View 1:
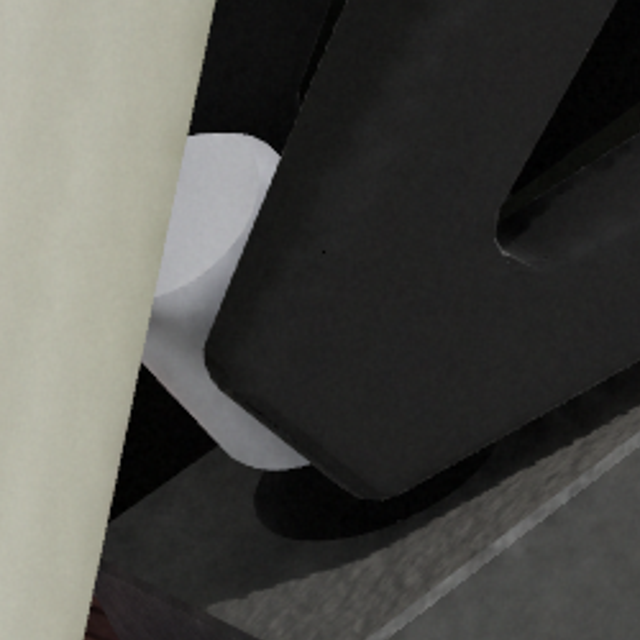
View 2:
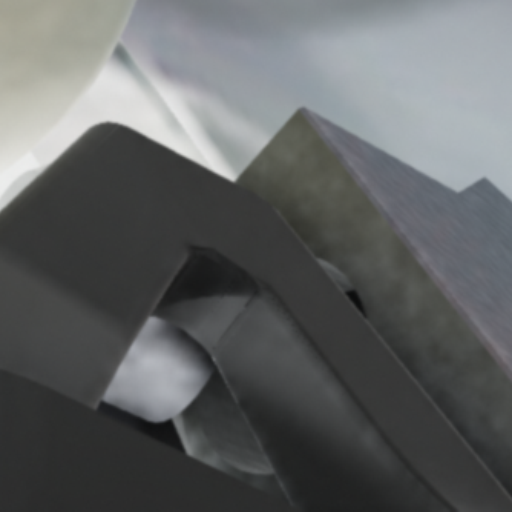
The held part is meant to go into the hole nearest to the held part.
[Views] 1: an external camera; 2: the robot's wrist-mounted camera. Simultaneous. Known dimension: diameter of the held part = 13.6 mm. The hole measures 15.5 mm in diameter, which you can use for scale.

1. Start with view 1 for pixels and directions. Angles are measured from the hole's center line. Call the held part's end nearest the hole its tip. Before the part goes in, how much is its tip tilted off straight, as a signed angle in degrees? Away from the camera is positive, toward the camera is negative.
+16°
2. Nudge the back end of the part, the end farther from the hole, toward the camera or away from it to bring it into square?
Away from it
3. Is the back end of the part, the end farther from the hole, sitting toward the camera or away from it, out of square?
Toward the camera
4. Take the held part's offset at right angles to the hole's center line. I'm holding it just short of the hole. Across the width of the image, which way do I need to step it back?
To the right.
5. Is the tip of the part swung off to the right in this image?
Yes.
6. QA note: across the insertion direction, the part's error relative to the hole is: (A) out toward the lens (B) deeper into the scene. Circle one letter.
A
